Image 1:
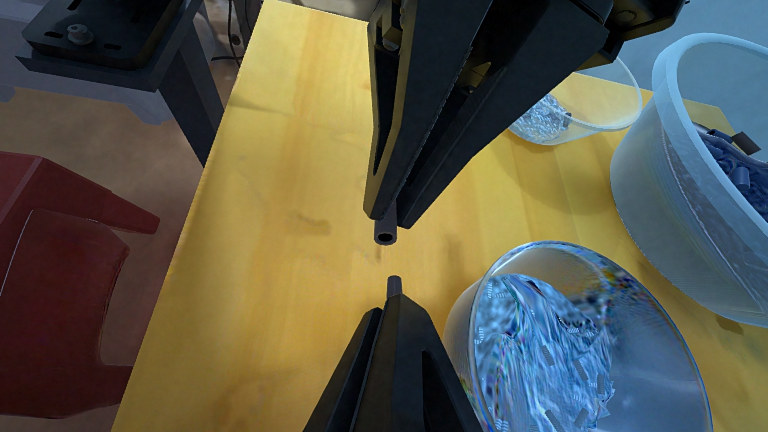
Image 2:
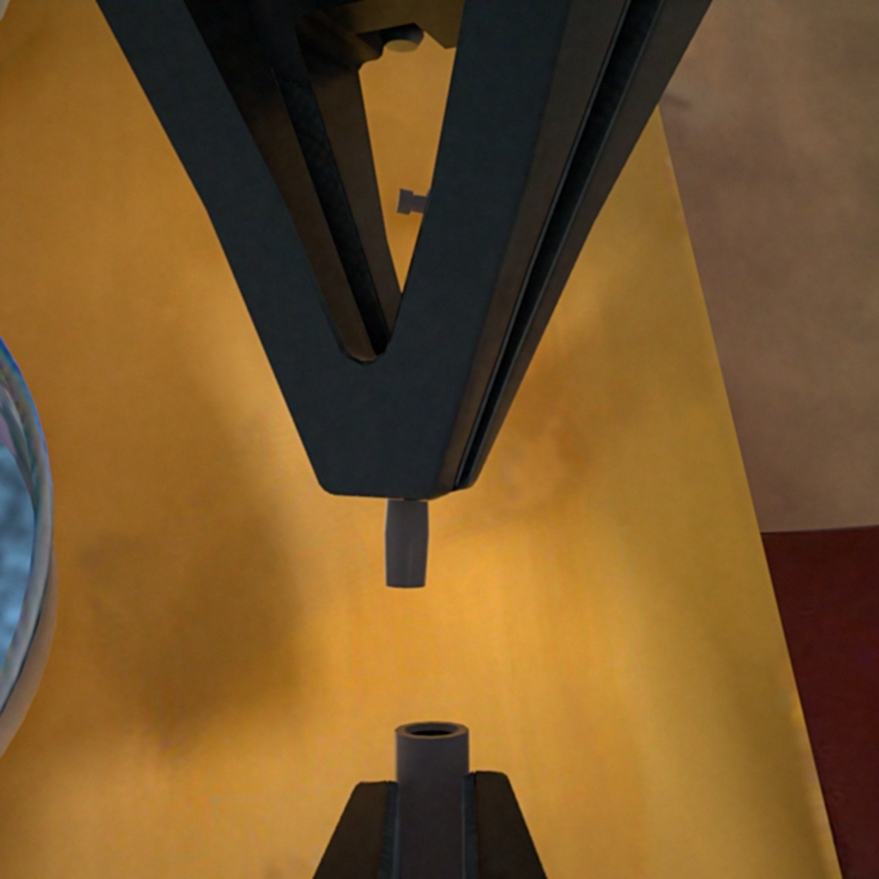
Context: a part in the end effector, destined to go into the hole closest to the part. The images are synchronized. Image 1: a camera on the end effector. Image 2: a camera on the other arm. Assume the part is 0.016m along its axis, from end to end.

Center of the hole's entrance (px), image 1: (385, 238)
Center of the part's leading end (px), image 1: (394, 279)
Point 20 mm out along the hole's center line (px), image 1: (383, 289)
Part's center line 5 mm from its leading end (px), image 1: (394, 292)
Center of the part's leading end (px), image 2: (405, 585)
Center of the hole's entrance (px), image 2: (431, 730)
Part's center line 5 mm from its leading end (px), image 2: (406, 541)
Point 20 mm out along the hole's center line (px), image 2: (432, 553)
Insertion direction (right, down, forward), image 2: [0.00, 0.99, -0.10]
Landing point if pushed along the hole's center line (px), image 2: (404, 733)
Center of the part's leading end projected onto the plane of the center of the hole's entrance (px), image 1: (394, 238)
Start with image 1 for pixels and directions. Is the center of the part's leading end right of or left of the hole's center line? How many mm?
Right, 3.4 mm
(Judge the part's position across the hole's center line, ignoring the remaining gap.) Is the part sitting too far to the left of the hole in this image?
No
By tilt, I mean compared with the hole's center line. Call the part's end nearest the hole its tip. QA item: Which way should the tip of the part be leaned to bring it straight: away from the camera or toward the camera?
The tip should be leaned 4° toward the camera.
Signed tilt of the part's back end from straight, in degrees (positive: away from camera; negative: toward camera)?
-4°
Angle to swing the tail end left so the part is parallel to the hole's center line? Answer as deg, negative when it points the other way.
1
